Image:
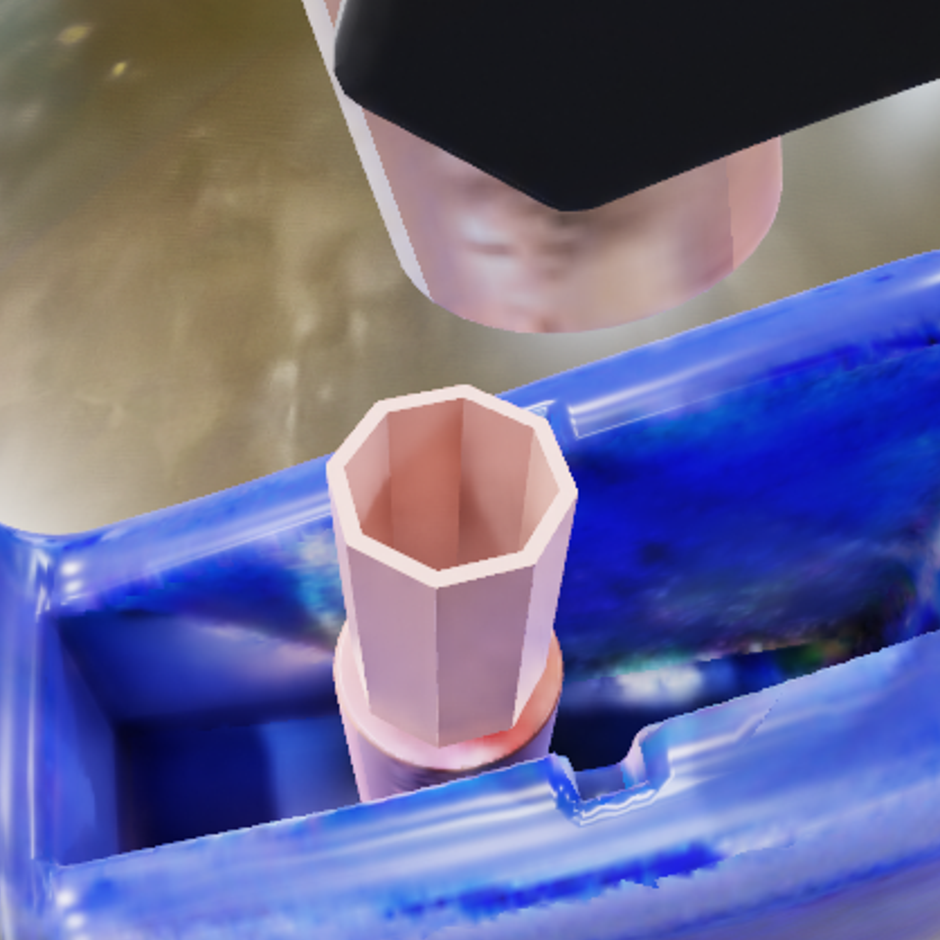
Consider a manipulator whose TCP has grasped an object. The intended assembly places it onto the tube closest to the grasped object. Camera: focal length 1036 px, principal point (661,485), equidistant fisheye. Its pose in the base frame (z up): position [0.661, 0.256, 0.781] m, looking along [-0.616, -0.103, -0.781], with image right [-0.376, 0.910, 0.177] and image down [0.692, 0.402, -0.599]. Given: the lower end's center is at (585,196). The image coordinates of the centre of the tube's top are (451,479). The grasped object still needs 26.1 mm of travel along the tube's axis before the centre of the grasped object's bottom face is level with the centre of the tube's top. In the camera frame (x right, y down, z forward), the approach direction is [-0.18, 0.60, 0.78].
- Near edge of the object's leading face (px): (581,338)
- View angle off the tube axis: 37°
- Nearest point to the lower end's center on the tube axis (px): (462,227)
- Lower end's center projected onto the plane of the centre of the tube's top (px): (547,444)

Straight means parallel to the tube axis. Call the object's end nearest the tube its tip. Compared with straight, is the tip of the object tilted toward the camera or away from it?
The tip is tilted 2° away from the camera.

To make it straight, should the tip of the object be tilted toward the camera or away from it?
The tip should be tilted 2° toward the camera.

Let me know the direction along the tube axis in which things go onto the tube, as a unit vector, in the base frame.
[0.00, 0.00, -1.00]

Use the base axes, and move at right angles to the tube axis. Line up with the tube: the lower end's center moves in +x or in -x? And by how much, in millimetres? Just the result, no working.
+x, 7.3 mm

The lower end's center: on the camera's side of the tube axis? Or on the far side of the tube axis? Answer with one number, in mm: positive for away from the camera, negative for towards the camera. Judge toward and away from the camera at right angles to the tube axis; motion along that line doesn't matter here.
+4.6

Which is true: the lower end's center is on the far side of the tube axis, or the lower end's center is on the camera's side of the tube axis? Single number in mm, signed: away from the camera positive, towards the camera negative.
+4.6

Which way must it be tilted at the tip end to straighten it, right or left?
left

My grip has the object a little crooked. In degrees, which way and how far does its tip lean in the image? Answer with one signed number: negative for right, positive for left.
-16°

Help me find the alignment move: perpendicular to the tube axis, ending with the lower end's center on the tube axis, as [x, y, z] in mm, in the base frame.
[7.3, -5.2, 0.0]
